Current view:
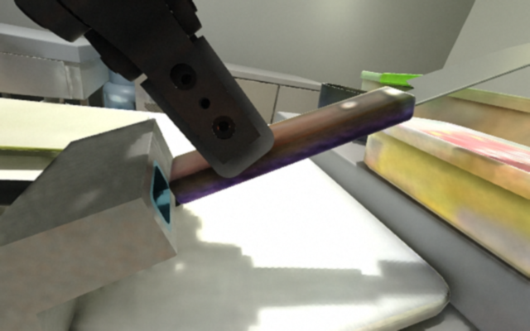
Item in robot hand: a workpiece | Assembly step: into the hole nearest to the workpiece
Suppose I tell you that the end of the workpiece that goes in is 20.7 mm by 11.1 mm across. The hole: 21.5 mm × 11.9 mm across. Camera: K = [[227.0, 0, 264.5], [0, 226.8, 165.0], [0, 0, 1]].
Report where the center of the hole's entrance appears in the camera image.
(162, 192)
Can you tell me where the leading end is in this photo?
(174, 180)
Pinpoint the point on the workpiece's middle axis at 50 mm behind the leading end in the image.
(295, 138)
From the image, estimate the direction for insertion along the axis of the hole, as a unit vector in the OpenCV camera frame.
[-0.92, 0.33, -0.20]
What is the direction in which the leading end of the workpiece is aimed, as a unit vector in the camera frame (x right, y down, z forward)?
[-0.94, 0.34, -0.09]
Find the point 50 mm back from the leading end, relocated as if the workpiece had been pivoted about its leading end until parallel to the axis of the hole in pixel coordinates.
(291, 140)
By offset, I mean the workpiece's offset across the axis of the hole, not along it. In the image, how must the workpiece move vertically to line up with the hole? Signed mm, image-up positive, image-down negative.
-3 mm
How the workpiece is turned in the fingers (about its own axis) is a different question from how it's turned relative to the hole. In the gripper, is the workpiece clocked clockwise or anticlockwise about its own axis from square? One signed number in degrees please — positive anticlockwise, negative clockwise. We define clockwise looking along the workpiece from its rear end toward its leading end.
20
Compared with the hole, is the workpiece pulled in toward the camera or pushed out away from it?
Pushed out
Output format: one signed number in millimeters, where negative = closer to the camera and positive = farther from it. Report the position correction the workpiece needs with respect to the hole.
-13
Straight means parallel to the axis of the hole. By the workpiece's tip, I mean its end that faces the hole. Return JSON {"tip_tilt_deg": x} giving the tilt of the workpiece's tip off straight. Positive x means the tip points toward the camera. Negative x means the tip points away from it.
{"tip_tilt_deg": -6}
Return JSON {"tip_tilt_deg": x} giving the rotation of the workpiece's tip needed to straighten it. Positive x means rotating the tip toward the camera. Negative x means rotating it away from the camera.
{"tip_tilt_deg": 6}
